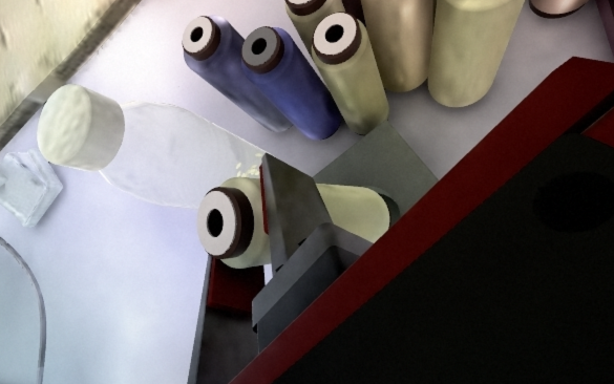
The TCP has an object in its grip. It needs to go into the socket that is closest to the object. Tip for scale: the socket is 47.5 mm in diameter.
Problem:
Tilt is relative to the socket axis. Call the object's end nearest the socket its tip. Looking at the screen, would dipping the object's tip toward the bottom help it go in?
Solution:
Yes

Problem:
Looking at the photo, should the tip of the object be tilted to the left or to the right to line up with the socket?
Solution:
To the left.

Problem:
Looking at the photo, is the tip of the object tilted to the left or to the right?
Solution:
To the right.

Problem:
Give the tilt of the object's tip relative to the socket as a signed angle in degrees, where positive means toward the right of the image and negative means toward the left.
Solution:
+17°
